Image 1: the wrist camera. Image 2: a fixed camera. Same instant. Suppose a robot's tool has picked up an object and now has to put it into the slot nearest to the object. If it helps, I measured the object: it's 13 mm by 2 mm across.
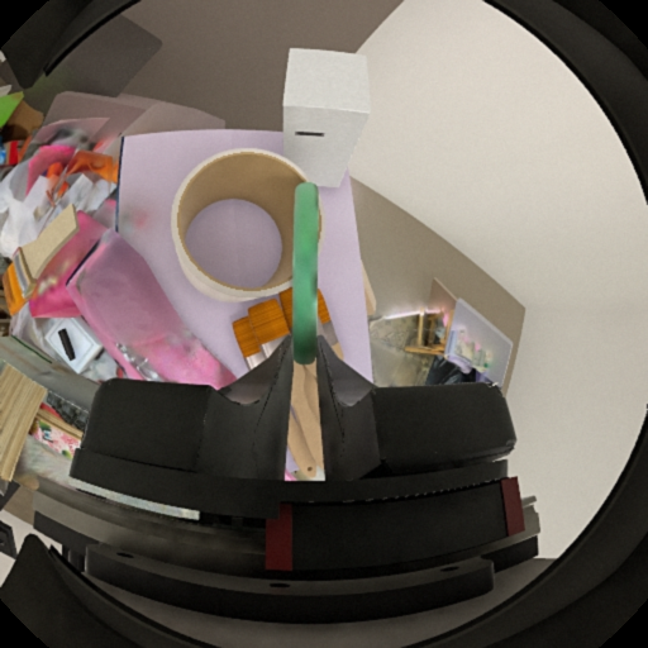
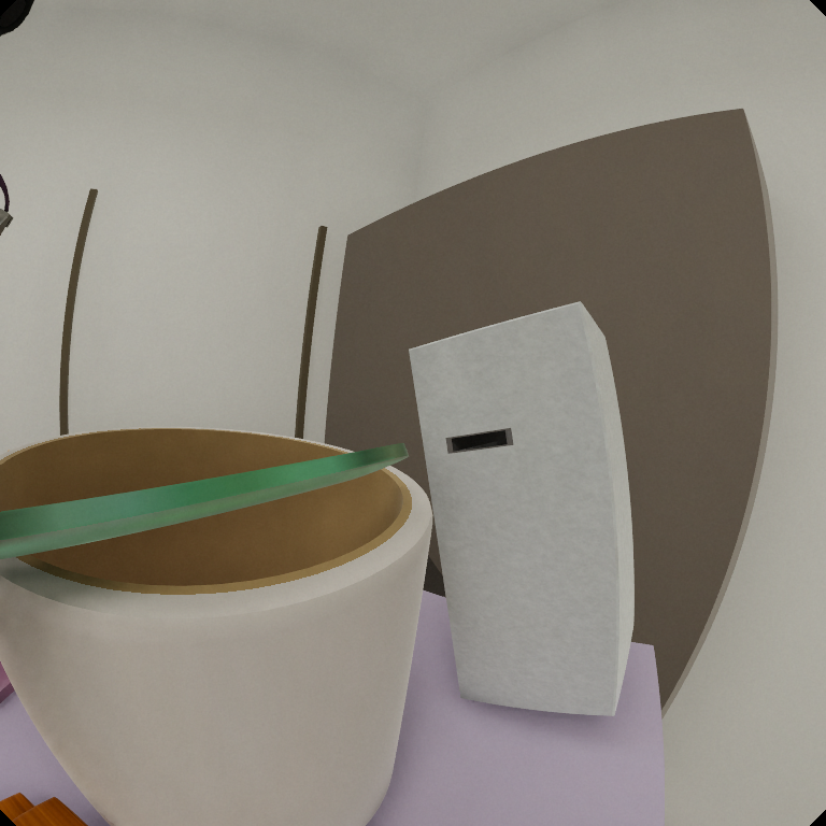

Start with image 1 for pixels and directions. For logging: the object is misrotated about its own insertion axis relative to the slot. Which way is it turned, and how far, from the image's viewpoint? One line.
counterclockwise 14 degrees

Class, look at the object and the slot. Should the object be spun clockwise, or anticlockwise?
clockwise

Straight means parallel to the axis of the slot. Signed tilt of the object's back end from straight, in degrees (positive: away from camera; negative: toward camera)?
+2°

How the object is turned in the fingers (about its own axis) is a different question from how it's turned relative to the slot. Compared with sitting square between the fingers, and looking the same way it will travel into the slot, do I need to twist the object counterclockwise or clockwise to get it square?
clockwise

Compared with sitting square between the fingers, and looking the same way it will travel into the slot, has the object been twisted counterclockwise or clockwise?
counterclockwise
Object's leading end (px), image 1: (307,182)
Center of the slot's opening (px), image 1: (309,133)
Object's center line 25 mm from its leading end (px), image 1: (306,225)
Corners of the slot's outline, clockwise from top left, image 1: (297,131), (322,133), (321,136), (297,134)
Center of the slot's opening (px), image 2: (478,441)
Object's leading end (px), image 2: (389,459)
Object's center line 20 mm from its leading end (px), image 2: (296,481)
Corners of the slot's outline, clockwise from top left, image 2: (451,438), (505,430), (507,444), (453,451)
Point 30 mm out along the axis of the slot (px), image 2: (406,456)
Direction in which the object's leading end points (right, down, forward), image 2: [0.54, -0.05, 0.84]
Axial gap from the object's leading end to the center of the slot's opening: 34.3 mm
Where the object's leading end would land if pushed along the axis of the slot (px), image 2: (476,441)
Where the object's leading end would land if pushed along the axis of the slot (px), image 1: (309,133)
